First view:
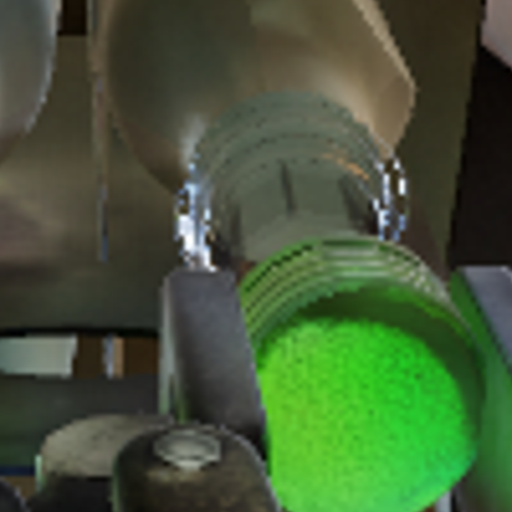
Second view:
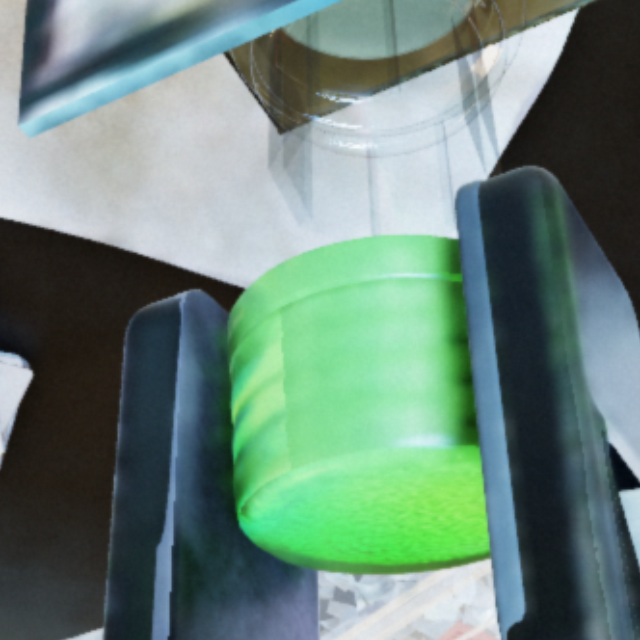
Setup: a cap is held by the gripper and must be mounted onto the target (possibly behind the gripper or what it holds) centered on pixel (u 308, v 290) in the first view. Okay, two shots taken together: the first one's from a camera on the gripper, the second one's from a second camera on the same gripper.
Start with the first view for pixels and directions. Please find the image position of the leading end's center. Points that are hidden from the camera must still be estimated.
(336, 349)
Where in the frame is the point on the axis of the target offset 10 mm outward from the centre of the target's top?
(317, 334)
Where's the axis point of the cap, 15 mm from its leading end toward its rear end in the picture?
(361, 404)
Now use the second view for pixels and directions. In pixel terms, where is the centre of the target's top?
(385, 172)
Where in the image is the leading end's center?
(385, 318)
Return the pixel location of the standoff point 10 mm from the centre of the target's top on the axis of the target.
(391, 257)
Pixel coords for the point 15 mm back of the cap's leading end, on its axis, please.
(401, 490)
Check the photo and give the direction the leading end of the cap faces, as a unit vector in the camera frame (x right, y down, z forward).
[-0.05, -0.84, 0.54]
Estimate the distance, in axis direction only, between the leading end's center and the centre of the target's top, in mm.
15.2 mm
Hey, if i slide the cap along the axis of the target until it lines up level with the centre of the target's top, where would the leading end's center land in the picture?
(376, 186)
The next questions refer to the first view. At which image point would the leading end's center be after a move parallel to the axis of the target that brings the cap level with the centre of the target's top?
(321, 282)
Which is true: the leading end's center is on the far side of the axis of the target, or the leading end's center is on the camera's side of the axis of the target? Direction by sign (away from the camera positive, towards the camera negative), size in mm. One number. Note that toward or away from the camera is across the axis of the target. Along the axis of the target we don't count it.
-0.7
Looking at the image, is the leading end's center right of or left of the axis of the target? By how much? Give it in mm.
Right, 1.7 mm
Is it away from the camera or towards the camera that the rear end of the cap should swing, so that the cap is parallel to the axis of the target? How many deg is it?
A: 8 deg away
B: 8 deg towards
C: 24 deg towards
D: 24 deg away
A
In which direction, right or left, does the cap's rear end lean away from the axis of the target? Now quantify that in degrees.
Right, 4 deg
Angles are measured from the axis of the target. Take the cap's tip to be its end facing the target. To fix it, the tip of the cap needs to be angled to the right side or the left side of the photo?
It needs to be angled to the right side.
